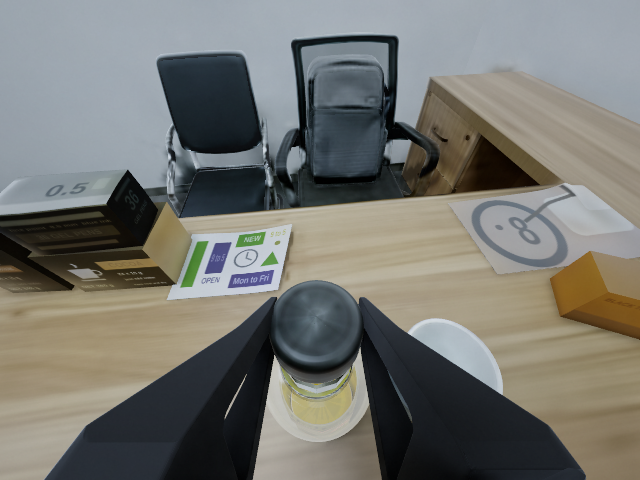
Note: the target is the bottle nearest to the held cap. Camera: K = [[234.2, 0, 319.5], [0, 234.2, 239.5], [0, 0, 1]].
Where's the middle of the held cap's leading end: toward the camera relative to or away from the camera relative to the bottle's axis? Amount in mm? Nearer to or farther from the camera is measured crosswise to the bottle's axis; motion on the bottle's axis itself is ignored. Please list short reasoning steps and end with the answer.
Leading end at (316, 334), bottle at (316, 344)
Gap along the axis ≈ 3.6 mm
Pushed straight on, it lands at (316, 336)
Its miss has a component of 8.2 px away from the camera
Scale that way ≈ 2.15 px/mm
Offset = 8.2 / 2.15 = 3.8 mm
So: Away, 3.8 mm

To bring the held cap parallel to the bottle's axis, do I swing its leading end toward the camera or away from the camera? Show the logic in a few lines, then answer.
Leading end at (316, 334)
10 mm back along its center line: (316, 324)
If it were straight, that would be at (315, 327)
The difference has a component of 2.0 px away from the camera
At about 2.24 px/mm, that's 2.0 / 2.24 = 0.9 mm
Its rear end leans asin(0.9 / 10) = 5° that way, so its leading end points toward the camera
So: Away

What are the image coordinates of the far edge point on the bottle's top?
(314, 309)

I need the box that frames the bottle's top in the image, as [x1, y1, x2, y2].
[280, 309, 354, 388]

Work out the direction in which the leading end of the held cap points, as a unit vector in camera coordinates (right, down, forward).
[0.00, 0.71, 0.71]
